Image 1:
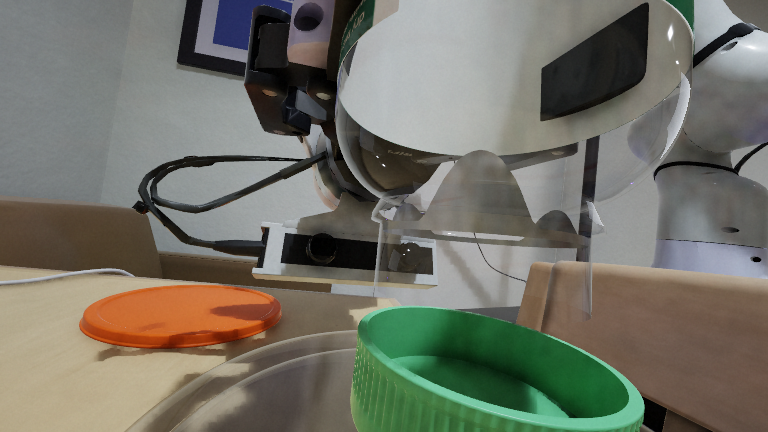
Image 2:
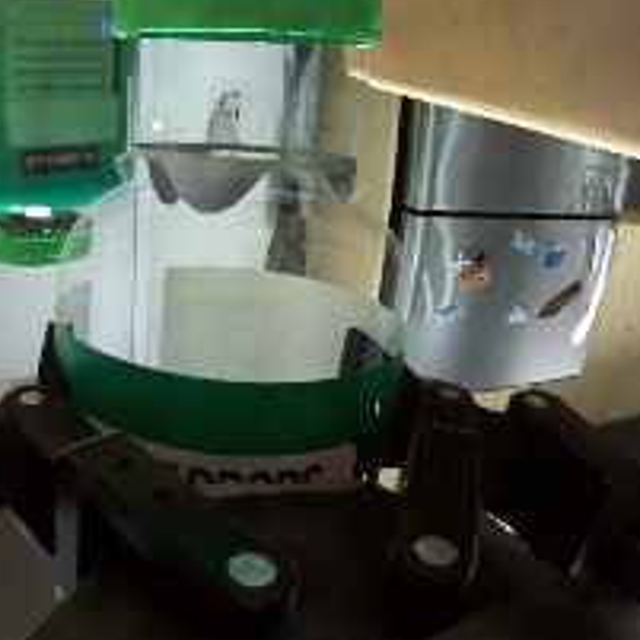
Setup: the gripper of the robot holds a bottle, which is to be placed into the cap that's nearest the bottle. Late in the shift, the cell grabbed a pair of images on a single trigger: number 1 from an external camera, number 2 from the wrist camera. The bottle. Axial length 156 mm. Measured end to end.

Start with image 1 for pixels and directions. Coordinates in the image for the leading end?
(471, 295)
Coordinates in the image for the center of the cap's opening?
(479, 344)
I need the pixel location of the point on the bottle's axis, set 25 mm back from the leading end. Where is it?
(477, 200)
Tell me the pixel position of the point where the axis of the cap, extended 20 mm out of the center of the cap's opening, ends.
(489, 261)
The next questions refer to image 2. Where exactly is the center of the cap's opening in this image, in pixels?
(247, 35)
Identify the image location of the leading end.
(246, 82)
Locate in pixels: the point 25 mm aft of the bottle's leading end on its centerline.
(241, 197)
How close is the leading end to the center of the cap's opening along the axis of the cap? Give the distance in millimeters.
10 mm
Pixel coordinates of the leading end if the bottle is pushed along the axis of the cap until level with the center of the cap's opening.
(248, 34)
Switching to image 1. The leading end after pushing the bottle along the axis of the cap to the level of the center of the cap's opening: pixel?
(466, 336)
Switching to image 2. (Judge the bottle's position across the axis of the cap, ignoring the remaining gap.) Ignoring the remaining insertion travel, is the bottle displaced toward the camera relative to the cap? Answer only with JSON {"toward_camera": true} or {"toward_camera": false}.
{"toward_camera": true}
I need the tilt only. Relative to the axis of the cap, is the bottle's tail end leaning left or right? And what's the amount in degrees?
0 degrees
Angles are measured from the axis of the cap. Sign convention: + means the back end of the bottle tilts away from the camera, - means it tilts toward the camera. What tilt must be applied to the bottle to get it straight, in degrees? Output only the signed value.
+5
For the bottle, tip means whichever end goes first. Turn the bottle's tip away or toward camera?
toward
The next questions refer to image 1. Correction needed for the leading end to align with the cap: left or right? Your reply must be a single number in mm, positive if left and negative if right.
-3
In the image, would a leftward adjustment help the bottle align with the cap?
No
